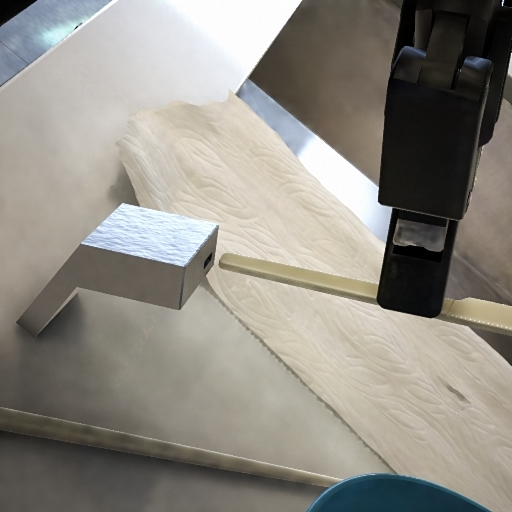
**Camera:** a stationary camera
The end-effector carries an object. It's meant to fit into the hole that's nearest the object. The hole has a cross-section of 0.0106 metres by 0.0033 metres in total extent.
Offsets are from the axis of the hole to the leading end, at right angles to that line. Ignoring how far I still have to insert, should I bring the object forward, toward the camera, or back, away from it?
I should bring it forward.

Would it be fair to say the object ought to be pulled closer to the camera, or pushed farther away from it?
pulled
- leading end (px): [220, 259]
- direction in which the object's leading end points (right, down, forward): [-0.96, -0.21, 0.17]
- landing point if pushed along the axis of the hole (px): [210, 257]

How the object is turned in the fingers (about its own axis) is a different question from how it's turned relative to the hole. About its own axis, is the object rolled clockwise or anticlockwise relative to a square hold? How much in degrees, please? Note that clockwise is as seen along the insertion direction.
11 deg anticlockwise
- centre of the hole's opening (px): [207, 260]

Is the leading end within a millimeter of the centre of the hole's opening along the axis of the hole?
no

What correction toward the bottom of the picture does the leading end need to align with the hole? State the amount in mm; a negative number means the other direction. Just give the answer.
1.3

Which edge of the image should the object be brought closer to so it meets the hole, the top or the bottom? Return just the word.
bottom

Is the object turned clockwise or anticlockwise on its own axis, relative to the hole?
anticlockwise
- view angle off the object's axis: 79 deg
